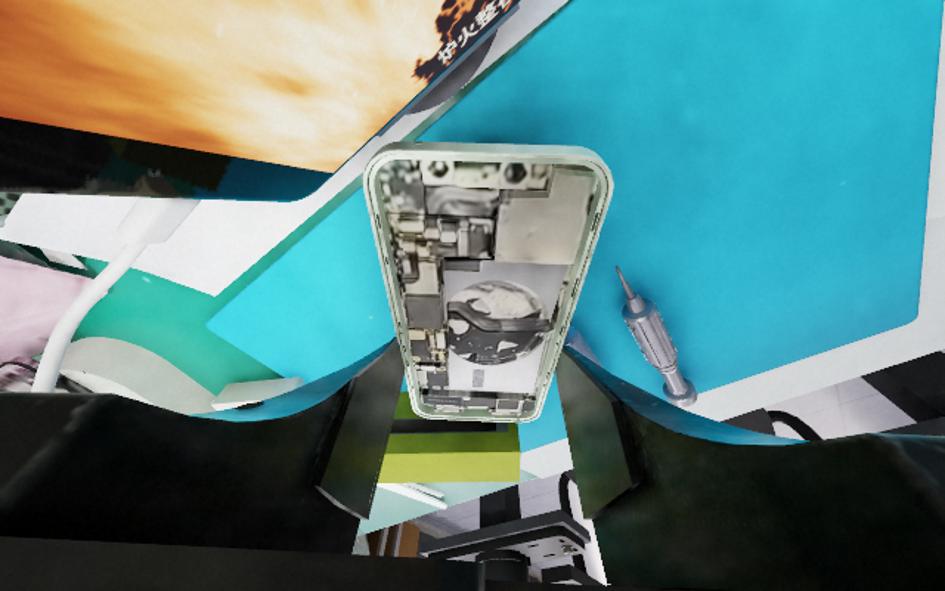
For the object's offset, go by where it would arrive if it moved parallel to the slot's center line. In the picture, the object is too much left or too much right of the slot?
Too much right
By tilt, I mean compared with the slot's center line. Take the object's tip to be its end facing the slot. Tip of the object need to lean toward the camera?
Yes
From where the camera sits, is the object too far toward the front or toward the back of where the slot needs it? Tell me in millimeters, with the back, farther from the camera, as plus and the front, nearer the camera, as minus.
-6.1 mm
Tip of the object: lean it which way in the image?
Right
